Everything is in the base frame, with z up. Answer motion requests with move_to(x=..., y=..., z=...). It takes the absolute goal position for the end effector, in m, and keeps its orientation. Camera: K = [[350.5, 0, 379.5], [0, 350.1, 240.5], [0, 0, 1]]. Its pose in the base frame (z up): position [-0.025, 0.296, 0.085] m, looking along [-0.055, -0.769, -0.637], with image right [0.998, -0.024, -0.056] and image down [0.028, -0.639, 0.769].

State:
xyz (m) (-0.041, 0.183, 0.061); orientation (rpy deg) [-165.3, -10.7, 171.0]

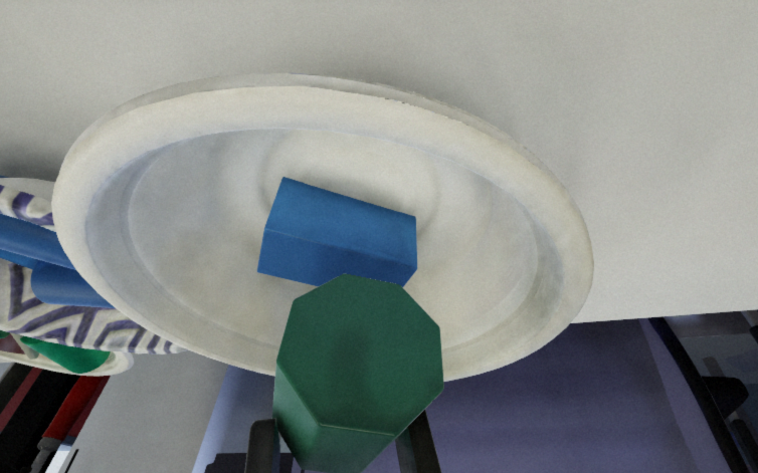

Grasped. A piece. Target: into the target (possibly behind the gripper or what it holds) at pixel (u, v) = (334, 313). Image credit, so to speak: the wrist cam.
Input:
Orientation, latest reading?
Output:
[-165.3, -10.7, 171.0]
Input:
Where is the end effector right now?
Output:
(-0.041, 0.183, 0.061)
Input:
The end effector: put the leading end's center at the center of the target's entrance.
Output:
move_to(x=-0.050, y=0.178, z=0.058)
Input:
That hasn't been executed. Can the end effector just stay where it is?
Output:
move_to(x=-0.041, y=0.183, z=0.061)
